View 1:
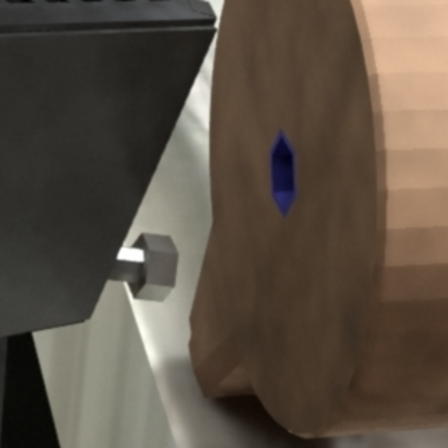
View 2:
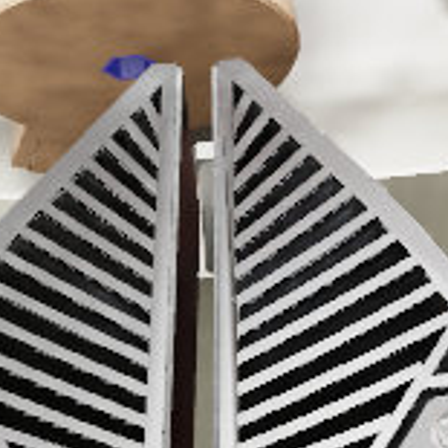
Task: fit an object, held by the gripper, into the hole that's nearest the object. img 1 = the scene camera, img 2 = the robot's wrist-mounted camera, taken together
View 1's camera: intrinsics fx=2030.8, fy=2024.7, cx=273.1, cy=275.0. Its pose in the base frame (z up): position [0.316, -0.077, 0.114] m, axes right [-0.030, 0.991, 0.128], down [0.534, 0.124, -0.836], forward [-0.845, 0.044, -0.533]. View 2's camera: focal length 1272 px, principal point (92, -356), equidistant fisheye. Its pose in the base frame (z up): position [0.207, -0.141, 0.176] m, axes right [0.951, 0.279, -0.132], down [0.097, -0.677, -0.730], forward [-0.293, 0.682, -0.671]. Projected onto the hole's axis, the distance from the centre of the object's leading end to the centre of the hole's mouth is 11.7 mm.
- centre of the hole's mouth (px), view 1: (282, 173)
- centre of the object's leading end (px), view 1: (166, 269)
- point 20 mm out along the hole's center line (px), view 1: (41, 182)
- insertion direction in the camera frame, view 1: [0.95, -0.05, 0.31]
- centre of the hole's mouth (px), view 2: (130, 67)
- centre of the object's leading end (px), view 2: (207, 152)
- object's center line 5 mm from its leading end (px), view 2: (210, 185)
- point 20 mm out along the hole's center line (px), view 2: (138, 211)
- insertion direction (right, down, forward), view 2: [-0.04, -0.67, 0.74]
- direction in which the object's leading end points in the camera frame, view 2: [-0.01, -0.52, 0.85]
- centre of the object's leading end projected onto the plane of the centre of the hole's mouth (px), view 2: (199, 71)
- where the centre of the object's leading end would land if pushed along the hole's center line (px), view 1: (309, 261)
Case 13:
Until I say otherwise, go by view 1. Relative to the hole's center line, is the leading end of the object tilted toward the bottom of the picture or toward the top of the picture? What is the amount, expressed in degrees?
down, 9 degrees
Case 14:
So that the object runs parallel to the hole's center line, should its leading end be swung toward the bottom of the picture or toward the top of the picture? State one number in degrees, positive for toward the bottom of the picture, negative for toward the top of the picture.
-9
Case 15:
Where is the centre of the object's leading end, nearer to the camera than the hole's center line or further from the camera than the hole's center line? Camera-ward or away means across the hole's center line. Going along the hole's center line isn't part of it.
nearer
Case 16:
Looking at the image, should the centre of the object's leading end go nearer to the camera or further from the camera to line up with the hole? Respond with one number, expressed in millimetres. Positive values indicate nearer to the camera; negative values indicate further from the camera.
-5.7
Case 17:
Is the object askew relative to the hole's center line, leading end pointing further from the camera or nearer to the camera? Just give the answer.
further
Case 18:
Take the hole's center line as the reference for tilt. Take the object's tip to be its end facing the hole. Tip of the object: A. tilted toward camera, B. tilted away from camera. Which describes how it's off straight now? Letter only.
B
